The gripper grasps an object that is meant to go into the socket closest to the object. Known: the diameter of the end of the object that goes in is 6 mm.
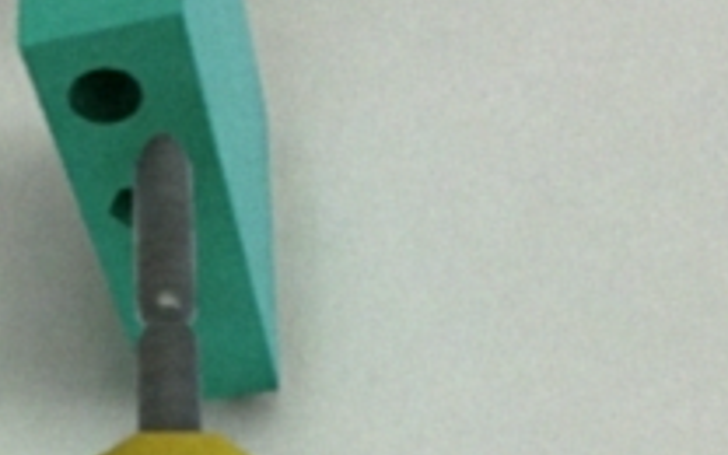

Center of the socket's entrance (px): (105, 96)
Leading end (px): (161, 144)
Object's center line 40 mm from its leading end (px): (169, 430)
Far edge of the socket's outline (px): (105, 124)
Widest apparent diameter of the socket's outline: 75 px
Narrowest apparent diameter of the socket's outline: 56 px
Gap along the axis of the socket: 7.2 mm
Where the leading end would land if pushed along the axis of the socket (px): (161, 93)

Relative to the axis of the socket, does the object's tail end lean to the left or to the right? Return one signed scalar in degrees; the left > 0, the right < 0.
-1

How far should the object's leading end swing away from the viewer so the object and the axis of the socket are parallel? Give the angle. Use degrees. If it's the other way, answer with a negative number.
-8

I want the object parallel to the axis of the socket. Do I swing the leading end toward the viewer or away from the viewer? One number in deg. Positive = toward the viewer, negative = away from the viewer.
8
